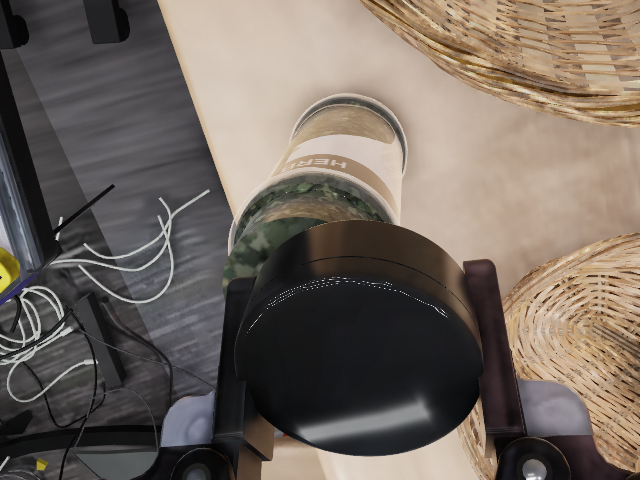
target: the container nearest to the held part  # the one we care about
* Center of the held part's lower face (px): (361, 314)
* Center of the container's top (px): (304, 293)
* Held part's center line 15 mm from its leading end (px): (357, 361)
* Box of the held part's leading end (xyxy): [253, 218, 475, 392]
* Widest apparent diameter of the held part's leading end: 223 px
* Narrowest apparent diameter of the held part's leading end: 172 px
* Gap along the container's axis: 11.3 mm
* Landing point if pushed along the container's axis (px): (365, 289)
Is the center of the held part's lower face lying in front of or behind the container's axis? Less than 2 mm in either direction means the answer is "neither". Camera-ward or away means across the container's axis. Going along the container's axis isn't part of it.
In front
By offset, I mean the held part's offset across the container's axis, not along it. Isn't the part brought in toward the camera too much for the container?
Yes
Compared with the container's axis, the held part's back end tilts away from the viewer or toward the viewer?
Away
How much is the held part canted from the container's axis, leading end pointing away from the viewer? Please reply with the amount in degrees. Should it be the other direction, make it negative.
-7
